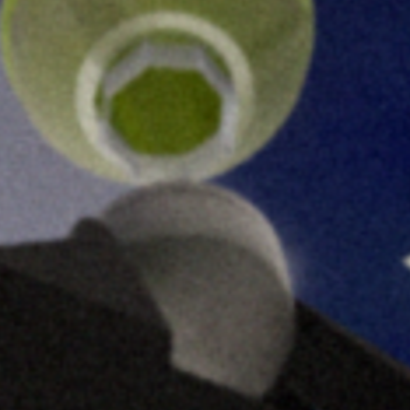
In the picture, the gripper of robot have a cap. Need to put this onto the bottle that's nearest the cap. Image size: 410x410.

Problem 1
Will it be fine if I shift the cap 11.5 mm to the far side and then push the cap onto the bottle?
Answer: Not yet. That move goes the wrong way. Swing the cap's back end 4° to the near side, pivoting on its leading end. Shift the cap 11.5 mm to the near side. Then guide it straight on.
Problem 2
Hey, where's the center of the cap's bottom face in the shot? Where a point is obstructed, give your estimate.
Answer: [178, 274]
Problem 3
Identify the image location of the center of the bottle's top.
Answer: [167, 124]
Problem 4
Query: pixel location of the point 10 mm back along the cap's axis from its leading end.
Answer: [182, 310]
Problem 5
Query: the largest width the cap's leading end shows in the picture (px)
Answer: 210
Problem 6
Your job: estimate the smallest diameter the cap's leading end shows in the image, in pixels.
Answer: 182
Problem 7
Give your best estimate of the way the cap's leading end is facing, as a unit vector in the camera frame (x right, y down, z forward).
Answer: [0.06, -0.37, 0.93]
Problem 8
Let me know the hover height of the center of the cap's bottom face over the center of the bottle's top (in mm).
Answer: 33.7
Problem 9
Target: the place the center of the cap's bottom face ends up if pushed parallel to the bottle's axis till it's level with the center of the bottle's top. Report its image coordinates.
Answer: [170, 186]
